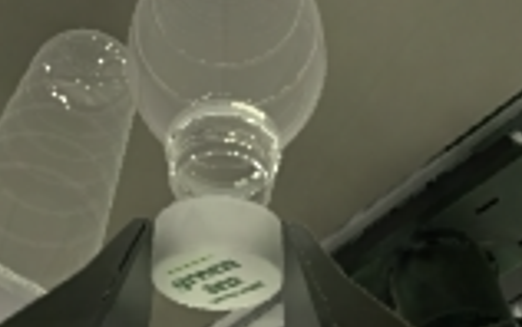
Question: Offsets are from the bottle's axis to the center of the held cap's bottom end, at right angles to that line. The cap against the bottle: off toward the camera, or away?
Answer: away

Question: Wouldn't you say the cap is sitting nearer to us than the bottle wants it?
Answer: No

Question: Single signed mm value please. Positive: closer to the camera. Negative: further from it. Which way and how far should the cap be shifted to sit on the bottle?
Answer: 2

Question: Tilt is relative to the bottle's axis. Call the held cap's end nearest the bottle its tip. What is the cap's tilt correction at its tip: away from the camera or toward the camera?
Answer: The tip needs 15° away from the camera.

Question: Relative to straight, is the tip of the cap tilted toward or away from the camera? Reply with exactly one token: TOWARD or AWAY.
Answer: TOWARD
